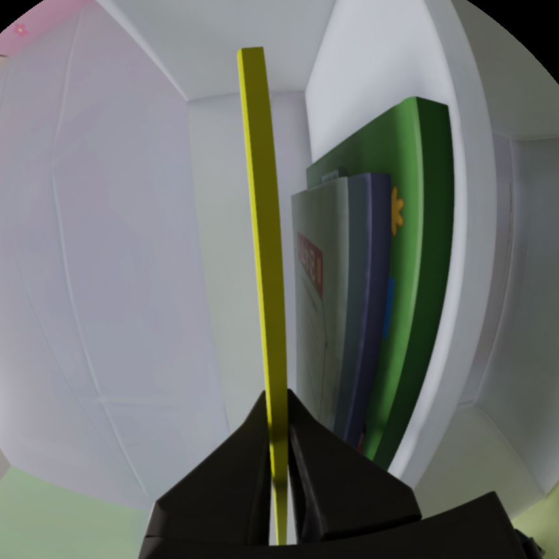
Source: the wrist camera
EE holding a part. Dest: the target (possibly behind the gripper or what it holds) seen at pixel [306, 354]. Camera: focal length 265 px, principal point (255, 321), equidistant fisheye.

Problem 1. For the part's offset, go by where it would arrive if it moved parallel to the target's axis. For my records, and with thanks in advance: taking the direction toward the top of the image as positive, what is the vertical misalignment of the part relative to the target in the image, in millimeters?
+10 mm
